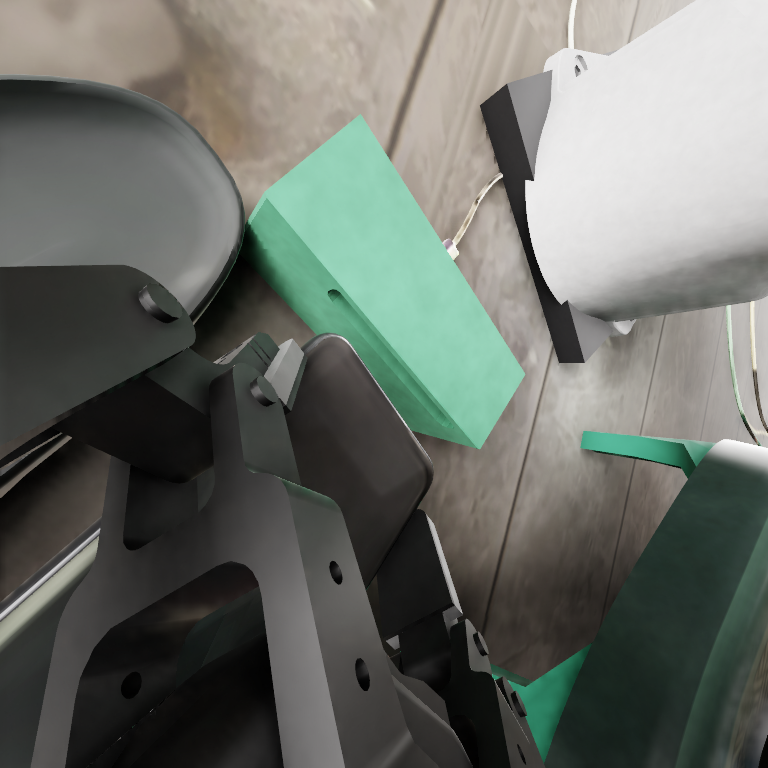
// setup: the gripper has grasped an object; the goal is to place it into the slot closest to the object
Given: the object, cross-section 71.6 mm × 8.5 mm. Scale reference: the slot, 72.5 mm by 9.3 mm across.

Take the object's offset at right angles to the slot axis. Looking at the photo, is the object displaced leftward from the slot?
No
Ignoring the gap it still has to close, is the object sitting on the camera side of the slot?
No
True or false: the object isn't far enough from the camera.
False
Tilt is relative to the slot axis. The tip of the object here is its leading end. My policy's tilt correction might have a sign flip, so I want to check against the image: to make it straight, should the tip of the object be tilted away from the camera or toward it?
The tip should be tilted toward the camera.
